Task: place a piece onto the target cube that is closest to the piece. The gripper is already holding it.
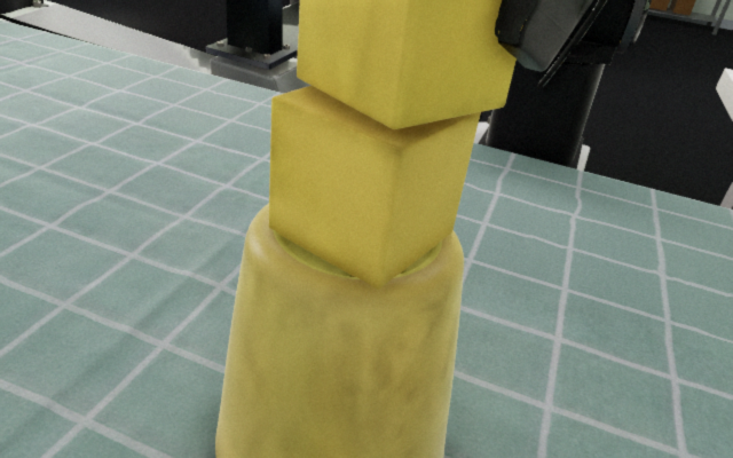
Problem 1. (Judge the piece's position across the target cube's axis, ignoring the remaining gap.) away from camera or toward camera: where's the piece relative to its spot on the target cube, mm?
away from camera, 3.7 mm
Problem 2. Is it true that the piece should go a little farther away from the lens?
No
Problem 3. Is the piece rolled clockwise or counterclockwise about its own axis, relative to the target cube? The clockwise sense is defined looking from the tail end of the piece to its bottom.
Clockwise
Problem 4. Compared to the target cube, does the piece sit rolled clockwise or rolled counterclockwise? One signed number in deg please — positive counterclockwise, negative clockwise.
-14
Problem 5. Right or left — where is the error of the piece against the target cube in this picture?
Right
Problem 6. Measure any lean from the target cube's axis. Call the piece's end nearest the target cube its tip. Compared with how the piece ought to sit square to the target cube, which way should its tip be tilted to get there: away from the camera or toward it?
Away from the camera
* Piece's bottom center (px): (399, 93)
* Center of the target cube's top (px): (379, 102)
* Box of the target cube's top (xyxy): [268, 67, 483, 151]
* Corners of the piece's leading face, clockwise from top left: (294, 78), (403, 65), (505, 108), (393, 131)
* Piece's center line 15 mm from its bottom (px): (409, 25)
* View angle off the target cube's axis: 70°
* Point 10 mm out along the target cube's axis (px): (385, 58)
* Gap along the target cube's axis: 1.6 mm
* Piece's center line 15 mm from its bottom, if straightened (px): (409, 25)
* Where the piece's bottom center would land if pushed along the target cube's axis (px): (398, 99)
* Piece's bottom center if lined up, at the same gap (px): (380, 96)
